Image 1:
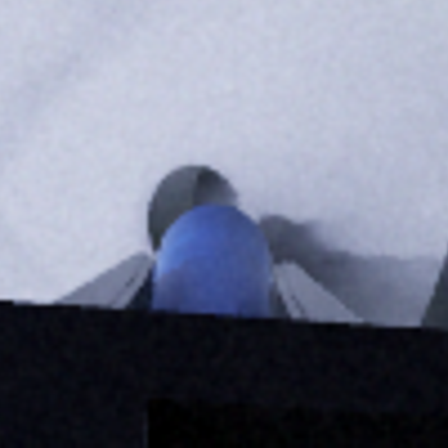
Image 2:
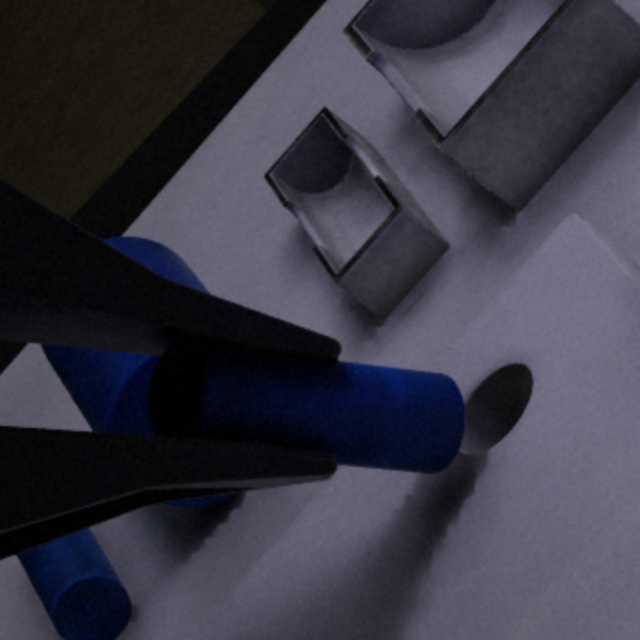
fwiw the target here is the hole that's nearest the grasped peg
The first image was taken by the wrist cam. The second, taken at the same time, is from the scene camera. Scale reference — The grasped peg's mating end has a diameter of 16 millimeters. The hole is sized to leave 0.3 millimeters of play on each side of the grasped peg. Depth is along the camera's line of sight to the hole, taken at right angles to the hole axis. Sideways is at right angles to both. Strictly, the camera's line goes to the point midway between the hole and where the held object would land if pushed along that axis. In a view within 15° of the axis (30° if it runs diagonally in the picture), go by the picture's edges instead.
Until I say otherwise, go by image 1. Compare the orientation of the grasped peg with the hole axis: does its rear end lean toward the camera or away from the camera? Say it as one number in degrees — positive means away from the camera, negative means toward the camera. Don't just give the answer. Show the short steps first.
Leading end at (214, 263)
10 mm back along its center line: (211, 289)
If it were straight, that would be at (178, 283)
The difference has a component of 24.3 px toward the camera
At about 6.54 px/mm, that's 24.3 / 6.54 = 3.7 mm
Its rear end leans asin(3.7 / 10) = 22° that way, so its leading end points away from the camera
So: -22
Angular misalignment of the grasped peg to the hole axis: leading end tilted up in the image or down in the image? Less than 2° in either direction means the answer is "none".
Up
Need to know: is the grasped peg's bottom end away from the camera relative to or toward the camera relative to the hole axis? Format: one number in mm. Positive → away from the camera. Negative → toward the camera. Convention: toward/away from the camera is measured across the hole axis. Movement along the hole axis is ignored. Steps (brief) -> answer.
Image 1: leading end at (214, 263), hole at (196, 226)
Image 2: leading end at (436, 423), hole at (492, 408)
Let g be the gap along the axis, d the offset away from image 1's camera, and s the offset downward in image 1
s ≈ 5.5 mm
In image 1 it looks -0.6 mm out along the axis: 0.53 g + 0.85 d - 0.02 s = -0.6
In image 2 it looks 5.5 mm out along the axis: 0.87 g + 0.43 d + 0.26 s = 5.5
Solving: g = 7.2 mm, d = -5.0 mm
So: -5.0
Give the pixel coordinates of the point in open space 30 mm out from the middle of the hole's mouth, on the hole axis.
(79, 284)
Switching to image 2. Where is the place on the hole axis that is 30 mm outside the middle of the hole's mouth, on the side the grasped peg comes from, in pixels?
(359, 305)
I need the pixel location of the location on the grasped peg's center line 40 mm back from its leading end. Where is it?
(223, 400)
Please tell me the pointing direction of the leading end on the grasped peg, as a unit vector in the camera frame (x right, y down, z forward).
[0.79, 0.09, 0.61]
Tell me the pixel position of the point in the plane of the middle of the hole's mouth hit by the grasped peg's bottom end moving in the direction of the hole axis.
(468, 447)
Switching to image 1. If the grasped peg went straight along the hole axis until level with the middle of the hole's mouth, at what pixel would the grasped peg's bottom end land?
(237, 249)
